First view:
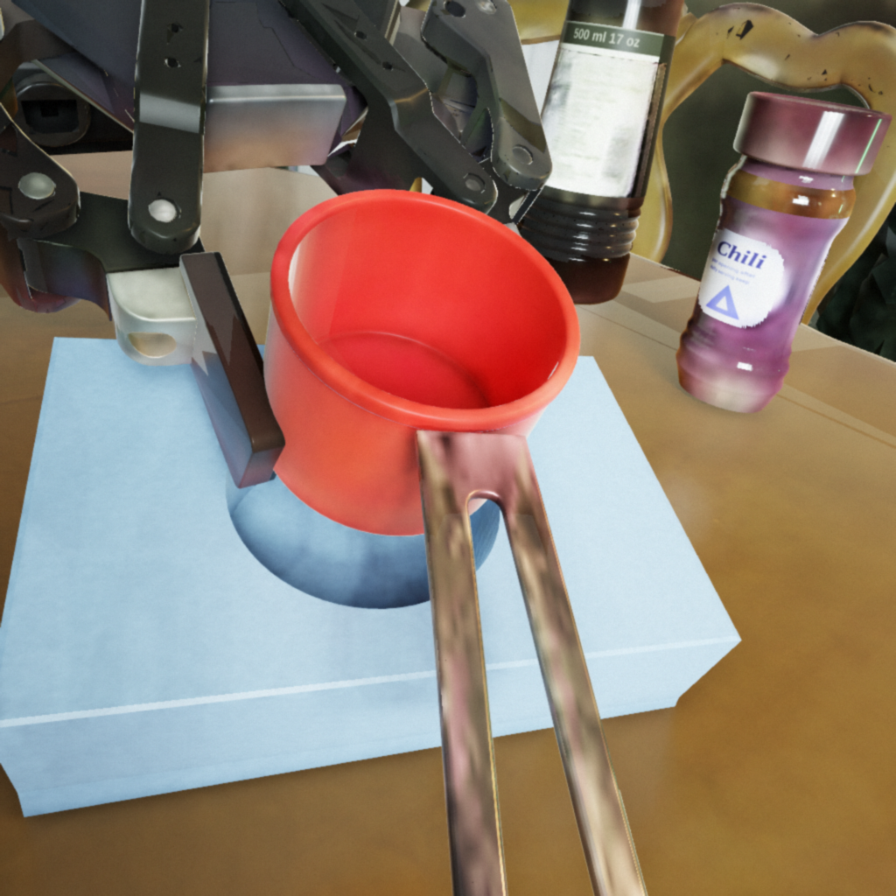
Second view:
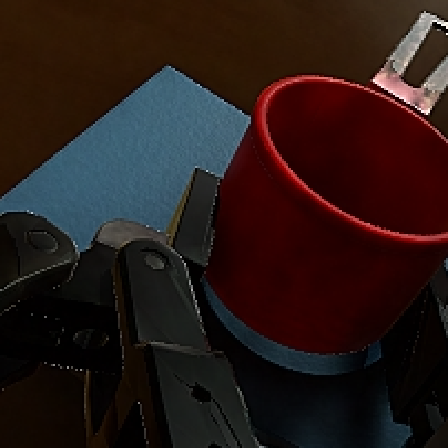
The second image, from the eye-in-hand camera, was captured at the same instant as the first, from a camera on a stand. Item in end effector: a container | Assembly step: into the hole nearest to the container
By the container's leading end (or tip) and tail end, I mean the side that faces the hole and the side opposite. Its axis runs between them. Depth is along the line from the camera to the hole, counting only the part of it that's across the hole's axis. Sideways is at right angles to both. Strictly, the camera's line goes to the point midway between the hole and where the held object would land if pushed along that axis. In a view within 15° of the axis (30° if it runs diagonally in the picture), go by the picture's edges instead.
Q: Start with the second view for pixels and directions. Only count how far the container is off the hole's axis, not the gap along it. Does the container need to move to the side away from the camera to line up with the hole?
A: Yes
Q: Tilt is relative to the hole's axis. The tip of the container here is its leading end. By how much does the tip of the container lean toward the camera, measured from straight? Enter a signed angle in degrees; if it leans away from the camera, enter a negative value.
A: 8.1°
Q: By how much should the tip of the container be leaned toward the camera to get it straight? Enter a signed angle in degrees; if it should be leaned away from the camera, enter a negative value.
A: -8.1°
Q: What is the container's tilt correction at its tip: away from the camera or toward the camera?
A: The tip needs 8.1° away from the camera.
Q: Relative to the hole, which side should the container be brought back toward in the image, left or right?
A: Right
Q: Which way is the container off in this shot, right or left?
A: It's off to the left.
